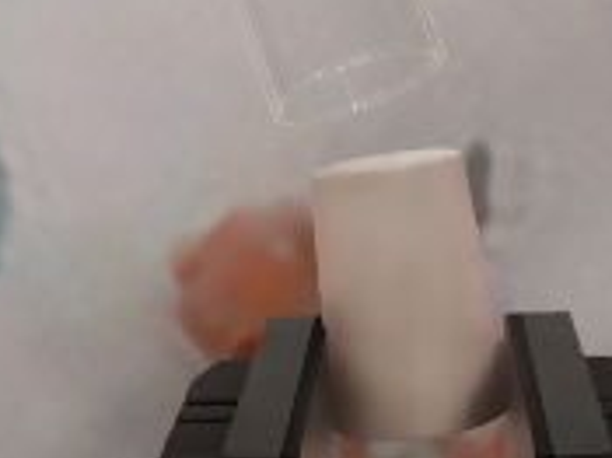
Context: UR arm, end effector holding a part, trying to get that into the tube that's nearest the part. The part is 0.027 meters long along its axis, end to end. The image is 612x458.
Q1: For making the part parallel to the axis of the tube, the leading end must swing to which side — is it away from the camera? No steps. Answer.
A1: yes
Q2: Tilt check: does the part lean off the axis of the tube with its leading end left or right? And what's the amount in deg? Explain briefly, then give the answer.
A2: Leading end at (385, 160)
20 mm back along its center line: (413, 349)
If it were straight, that would be at (451, 344)
The difference has a component of 38.0 px left
At about 9.76 px/mm, that's 38.0 / 9.76 = 3.9 mm
Its tail end leans asin(3.9 / 20) = 11° that way, so its leading end points right
=> right, 11°
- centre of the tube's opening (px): (360, 88)
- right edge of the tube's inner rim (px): (437, 60)
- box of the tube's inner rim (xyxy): [283, 54, 435, 121]
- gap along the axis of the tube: 8.3 mm
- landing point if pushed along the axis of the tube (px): (358, 88)
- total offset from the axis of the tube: 0.5 mm
